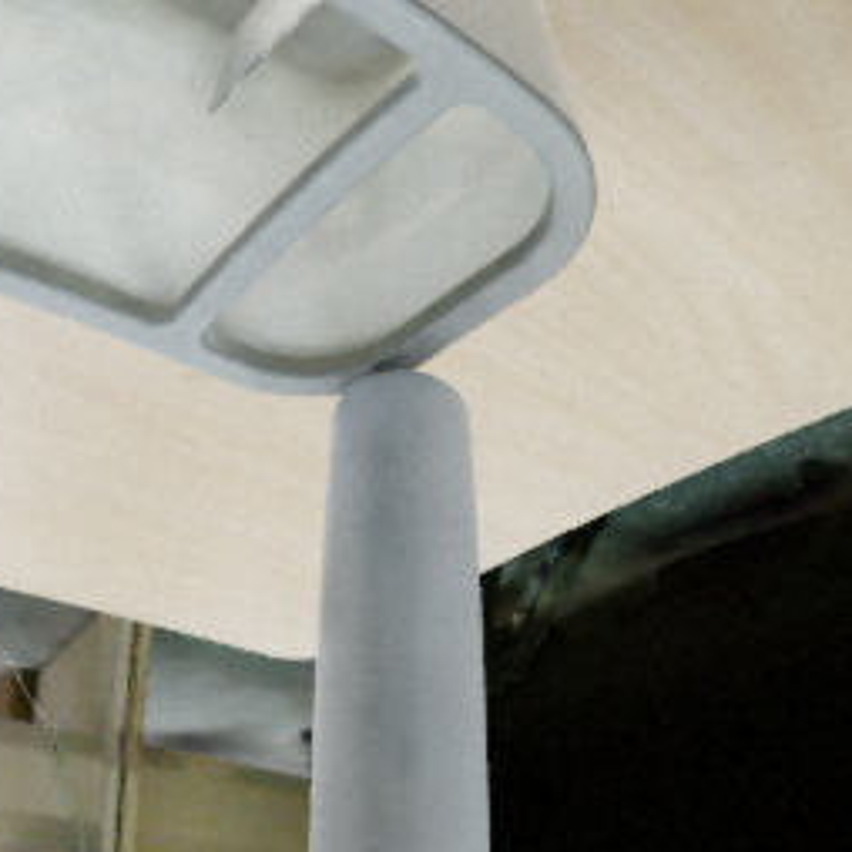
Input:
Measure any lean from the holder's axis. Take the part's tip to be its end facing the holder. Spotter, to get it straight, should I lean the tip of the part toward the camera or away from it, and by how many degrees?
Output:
Toward the camera, 7°

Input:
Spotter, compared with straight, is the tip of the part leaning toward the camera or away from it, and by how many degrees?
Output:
Away from the camera, 7°

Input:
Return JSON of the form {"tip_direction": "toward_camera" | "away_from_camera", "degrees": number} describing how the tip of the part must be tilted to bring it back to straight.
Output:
{"tip_direction": "toward_camera", "degrees": 7}

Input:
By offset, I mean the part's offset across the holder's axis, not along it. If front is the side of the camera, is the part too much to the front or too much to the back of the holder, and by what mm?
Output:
Too much to the back, 31.1 mm.

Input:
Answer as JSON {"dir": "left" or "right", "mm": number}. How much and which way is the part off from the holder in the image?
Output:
{"dir": "right", "mm": 3.7}

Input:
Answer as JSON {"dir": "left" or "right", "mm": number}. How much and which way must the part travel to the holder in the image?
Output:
{"dir": "left", "mm": 3.7}

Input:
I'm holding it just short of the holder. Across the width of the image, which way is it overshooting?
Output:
To the right.
